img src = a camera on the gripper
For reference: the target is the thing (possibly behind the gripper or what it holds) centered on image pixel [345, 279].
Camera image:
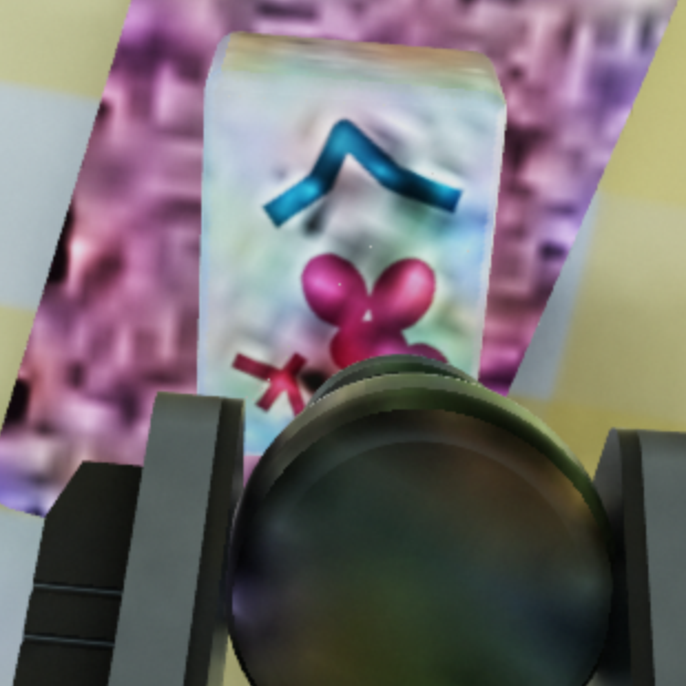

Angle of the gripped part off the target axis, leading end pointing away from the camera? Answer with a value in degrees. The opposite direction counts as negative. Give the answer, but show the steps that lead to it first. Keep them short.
If it were straight, the gripped part would be seen about 25° from end-on
It's seen about 20° from end-on
Its tail end leans 25 - 20 = 5° towards the camera, so its leading end points away from the camera
Answer: +5
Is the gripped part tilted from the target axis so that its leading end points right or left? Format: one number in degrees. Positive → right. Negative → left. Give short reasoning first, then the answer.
Leading end at (406, 463)
20 mm back along its center line: (412, 548)
If it were straight, that would be at (413, 571)
The difference has a component of 0.3 px left
At about 12.7 px/mm, that's 0.3 / 12.7 = 0.0 mm
Its tail end leans asin(0.0 / 20) = 0° that way
Answer: 0
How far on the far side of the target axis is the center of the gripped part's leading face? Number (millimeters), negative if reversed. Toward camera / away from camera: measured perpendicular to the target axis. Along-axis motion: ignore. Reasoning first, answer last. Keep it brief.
Leading end at (406, 463), target at (345, 279)
Gap along the axis ≈ 31.5 mm
Pushed straight on, it lands at (397, 334)
Its miss has a component of 56.8 px away from the camera
Scale that way ≈ 8.95 px/mm
Offset = 56.8 / 8.95 = 6.3 mm
Answer: +6.3
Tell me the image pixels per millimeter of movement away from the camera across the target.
9.1
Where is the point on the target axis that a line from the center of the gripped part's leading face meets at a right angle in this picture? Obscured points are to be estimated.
(344, 399)
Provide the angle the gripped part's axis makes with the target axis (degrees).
6°
